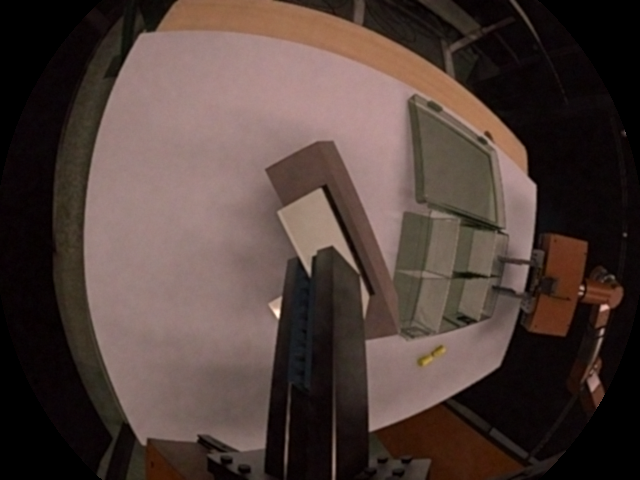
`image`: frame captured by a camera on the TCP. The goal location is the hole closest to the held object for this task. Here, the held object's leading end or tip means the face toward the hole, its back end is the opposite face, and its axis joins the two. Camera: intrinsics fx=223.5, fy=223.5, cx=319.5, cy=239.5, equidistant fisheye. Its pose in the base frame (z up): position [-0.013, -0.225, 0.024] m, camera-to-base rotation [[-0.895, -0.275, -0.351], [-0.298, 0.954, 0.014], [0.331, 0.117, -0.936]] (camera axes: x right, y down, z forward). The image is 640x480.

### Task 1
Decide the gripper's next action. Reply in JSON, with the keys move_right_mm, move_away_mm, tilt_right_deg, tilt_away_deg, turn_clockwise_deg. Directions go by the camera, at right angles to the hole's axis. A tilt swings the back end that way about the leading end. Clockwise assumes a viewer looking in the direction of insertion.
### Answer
{"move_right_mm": 1.6, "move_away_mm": 0.6, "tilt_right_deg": 3, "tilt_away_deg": 0, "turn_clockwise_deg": 0}
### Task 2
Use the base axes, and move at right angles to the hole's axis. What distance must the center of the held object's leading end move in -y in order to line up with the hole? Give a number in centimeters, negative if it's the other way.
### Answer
-0.05
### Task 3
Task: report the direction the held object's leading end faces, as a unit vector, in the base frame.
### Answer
[-0.46, -0.46, -0.76]
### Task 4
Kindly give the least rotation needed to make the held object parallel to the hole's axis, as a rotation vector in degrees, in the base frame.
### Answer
[1, -3, 1]
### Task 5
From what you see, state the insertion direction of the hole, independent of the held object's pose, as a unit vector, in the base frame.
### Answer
[-0.41, -0.47, -0.79]
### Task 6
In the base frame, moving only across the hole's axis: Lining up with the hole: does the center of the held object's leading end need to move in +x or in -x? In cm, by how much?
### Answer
0.16 cm -x
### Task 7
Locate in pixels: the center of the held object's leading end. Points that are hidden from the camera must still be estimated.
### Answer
[346, 247]
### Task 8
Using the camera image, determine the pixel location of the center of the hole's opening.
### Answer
[350, 246]
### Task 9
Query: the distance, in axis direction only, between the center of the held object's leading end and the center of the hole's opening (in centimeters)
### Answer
0.33
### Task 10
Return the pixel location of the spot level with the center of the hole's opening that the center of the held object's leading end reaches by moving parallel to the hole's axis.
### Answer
[347, 244]
